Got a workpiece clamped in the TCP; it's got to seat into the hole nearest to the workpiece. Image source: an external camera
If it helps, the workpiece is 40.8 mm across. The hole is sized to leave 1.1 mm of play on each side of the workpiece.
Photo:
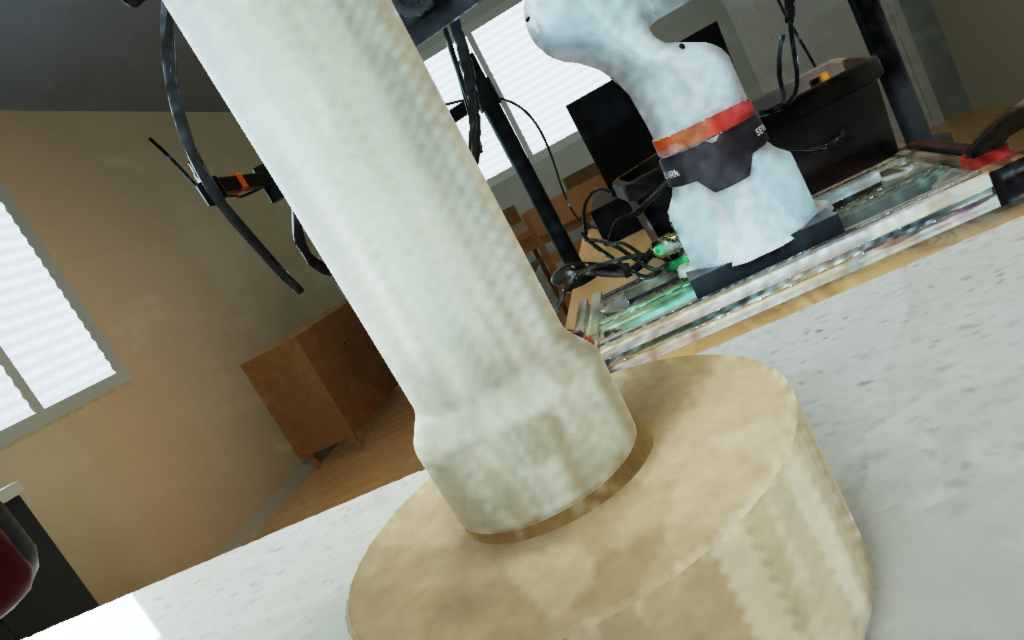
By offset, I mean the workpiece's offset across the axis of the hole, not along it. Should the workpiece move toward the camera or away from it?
away

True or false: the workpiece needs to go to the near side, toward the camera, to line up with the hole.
False

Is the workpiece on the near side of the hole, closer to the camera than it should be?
Yes

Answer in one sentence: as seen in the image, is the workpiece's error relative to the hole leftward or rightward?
Its error is leftward.
